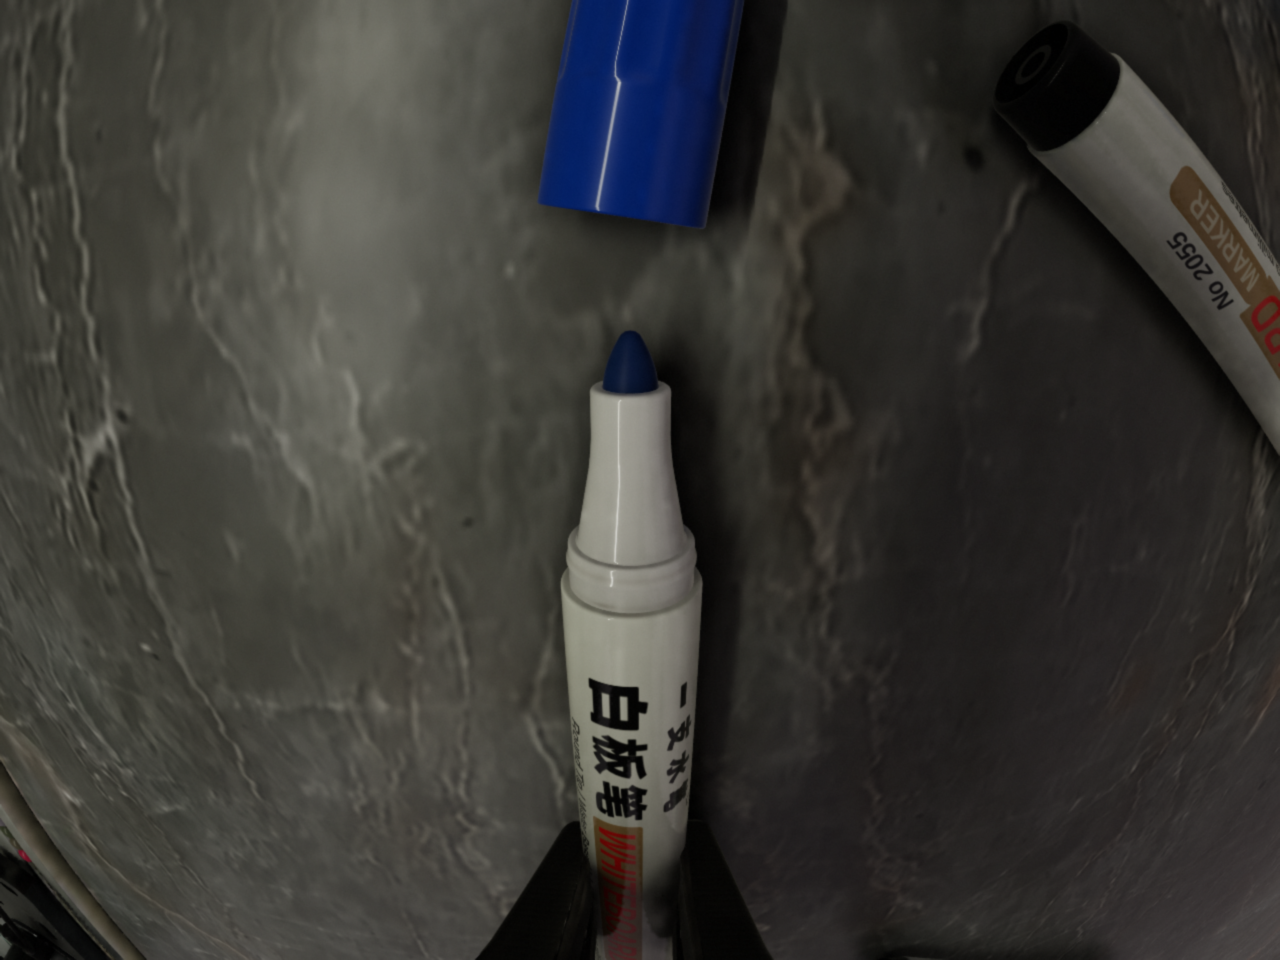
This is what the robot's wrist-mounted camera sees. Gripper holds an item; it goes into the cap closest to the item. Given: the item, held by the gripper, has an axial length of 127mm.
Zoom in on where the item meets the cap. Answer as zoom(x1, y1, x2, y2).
zoom(340, 160, 890, 710)
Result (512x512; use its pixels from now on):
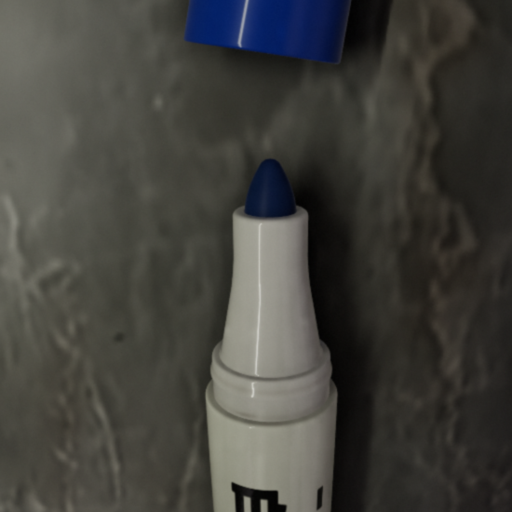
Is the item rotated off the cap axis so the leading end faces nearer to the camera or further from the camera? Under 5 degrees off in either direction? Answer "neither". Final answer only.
neither
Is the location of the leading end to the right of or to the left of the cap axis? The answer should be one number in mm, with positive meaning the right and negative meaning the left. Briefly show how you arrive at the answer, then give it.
Leading end at (270, 158), cap at (261, 51)
Gap along the axis ≈ 9.3 mm
Pushed straight in, it lands at (287, 55)
Its miss has a component of 25.6 px to the right
Scale that way ≈ 11.43 px/mm
Offset = 25.6 / 11.43 = 2.2 mm
=> 2.2
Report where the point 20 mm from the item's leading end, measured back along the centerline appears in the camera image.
(271, 357)
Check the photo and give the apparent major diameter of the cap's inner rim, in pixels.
137 px
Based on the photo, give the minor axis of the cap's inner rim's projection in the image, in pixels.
3 px
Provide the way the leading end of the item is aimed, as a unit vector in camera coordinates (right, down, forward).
[0.00, -0.92, -0.39]
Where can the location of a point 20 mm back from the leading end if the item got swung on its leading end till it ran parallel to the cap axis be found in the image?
(239, 353)
